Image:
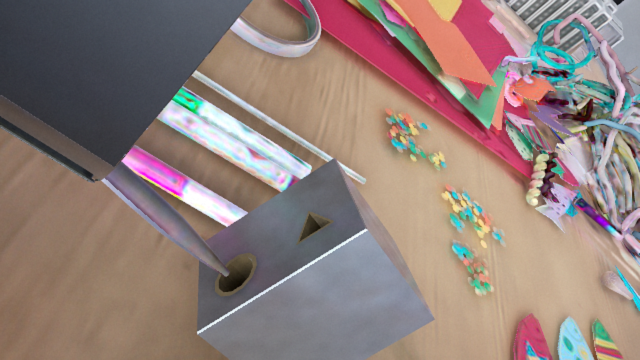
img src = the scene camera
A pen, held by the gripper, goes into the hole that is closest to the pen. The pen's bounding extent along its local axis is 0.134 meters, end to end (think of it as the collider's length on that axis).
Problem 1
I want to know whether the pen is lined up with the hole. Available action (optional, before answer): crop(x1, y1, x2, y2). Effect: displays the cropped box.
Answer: crop(160, 200, 290, 330)
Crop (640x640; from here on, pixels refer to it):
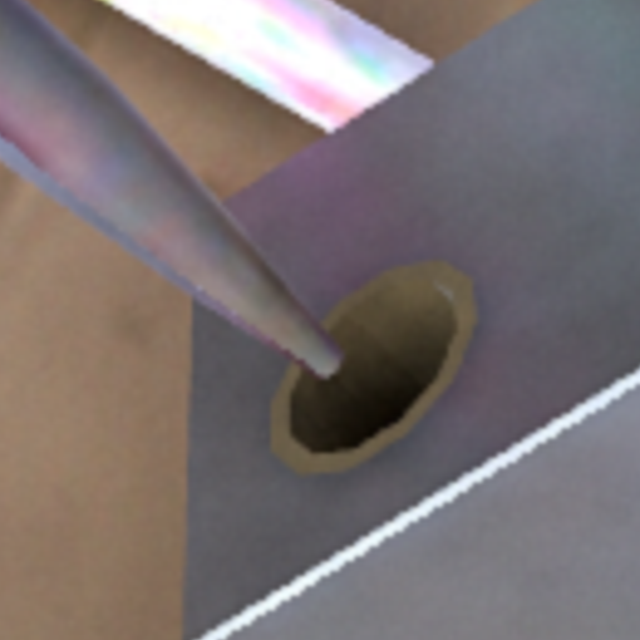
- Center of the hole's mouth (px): (371, 364)
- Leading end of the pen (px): (329, 363)
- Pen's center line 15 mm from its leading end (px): (152, 205)
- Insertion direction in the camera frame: [0.52, 0.68, 0.53]
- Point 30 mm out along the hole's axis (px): (6, 18)
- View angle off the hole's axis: 57 degrees
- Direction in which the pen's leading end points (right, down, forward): [0.53, 0.67, 0.52]
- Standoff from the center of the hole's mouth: 0.8 mm
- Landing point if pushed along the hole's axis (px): (338, 372)
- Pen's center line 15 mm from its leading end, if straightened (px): (156, 202)
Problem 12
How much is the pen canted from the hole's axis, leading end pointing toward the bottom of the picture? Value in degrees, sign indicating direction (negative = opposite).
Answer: -1
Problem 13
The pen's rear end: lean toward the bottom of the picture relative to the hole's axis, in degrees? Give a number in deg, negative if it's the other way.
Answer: 1
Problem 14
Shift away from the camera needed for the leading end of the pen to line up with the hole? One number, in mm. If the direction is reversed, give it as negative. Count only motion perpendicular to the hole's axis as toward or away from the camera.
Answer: -2.0
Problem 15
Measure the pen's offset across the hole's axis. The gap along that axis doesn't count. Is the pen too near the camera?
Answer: No
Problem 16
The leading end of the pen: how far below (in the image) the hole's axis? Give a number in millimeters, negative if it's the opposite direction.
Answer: 1.6
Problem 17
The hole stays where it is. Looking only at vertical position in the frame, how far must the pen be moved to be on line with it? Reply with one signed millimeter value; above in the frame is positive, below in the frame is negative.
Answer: +1.6 mm
